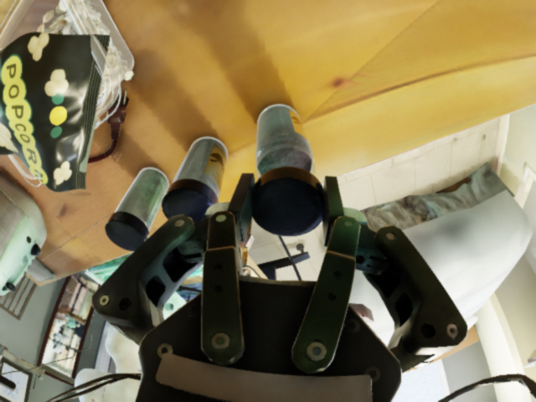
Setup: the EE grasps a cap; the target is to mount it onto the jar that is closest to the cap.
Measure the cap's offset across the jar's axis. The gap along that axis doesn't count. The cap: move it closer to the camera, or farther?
Closer
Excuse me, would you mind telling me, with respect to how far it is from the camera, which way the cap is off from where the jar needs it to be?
Too far from the camera
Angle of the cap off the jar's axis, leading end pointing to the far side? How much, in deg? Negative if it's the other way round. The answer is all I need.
+2
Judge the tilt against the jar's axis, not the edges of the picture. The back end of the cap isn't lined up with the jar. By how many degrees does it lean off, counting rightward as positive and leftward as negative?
-7°
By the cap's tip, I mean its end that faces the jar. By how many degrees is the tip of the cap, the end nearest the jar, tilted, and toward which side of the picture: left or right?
7° to the right
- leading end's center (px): (288, 197)
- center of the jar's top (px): (285, 167)
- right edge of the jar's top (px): (311, 163)
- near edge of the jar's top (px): (281, 143)
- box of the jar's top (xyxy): [258, 143, 311, 188]
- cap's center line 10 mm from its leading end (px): (287, 207)
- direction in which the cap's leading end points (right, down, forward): [0.10, -0.63, 0.77]
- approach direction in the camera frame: [-0.02, -0.65, 0.76]
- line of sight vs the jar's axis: 33 deg
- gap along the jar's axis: 26.2 mm
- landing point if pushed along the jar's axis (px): (285, 173)
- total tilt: 7 deg
